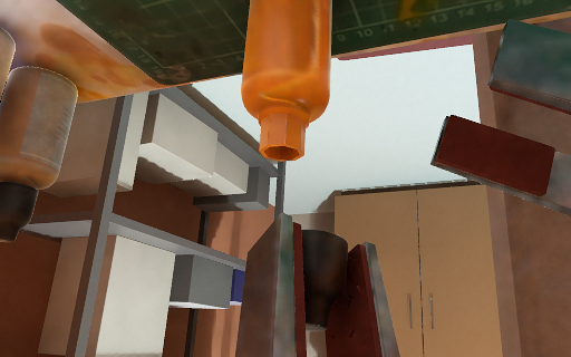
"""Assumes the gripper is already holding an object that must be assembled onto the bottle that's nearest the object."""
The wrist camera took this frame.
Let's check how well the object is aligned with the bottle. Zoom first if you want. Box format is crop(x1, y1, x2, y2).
crop(140, 77, 420, 357)
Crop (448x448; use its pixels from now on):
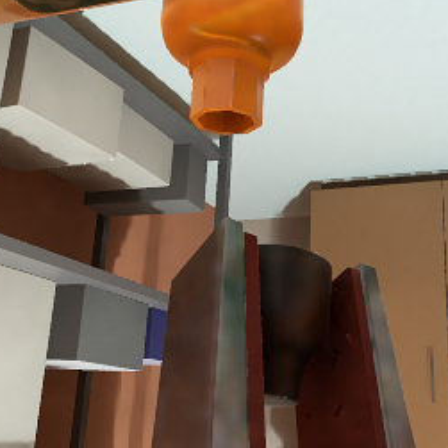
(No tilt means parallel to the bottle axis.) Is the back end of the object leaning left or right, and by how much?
Left, 3°
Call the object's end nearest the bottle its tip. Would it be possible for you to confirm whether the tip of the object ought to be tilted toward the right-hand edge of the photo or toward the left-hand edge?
It ought to be tilted toward the left-hand edge.
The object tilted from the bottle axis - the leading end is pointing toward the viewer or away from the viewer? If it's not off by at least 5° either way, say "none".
away
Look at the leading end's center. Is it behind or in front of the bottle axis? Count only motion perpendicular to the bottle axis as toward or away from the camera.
in front
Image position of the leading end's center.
(280, 264)
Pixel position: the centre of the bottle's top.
(226, 121)
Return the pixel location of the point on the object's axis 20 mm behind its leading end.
(270, 372)
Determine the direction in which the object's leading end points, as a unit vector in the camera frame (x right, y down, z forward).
[0.12, -0.86, 0.49]
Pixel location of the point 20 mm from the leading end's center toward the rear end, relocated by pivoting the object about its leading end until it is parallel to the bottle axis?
(276, 376)
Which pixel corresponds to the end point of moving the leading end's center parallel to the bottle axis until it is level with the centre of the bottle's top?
(285, 114)
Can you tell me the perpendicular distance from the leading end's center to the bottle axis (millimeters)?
13.0 mm
